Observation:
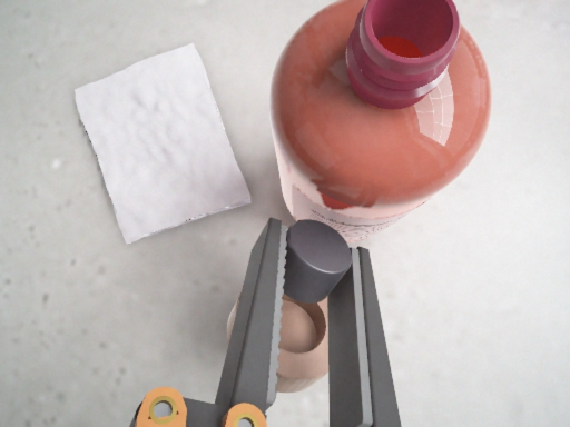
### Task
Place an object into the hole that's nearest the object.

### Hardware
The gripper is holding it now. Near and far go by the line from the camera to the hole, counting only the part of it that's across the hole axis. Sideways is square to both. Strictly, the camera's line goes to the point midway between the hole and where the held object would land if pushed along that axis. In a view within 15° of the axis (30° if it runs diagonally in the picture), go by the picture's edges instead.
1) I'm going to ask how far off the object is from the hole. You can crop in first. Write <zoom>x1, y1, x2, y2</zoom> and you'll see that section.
<zoom>170, 210, 350, 390</zoom>
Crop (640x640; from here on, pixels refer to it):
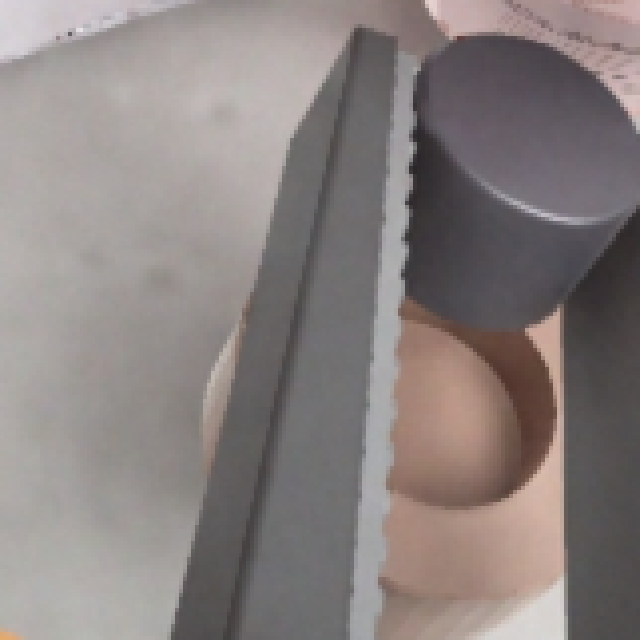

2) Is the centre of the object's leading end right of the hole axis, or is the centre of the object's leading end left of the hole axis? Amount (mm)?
8 mm left

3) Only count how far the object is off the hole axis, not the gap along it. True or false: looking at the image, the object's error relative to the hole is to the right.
False

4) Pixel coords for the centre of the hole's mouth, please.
(440, 386)

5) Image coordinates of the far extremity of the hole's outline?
(497, 304)

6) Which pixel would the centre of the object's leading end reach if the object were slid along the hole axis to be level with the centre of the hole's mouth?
(387, 344)

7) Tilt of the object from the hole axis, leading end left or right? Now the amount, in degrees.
0.1° left

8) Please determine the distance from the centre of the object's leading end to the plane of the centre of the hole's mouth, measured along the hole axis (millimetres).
26

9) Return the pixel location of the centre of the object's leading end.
(463, 231)

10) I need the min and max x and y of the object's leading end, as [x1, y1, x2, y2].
[351, 139, 571, 334]

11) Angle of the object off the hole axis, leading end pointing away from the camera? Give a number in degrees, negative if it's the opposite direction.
-7.9

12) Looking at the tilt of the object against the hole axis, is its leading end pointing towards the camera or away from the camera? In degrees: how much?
7.9° towards
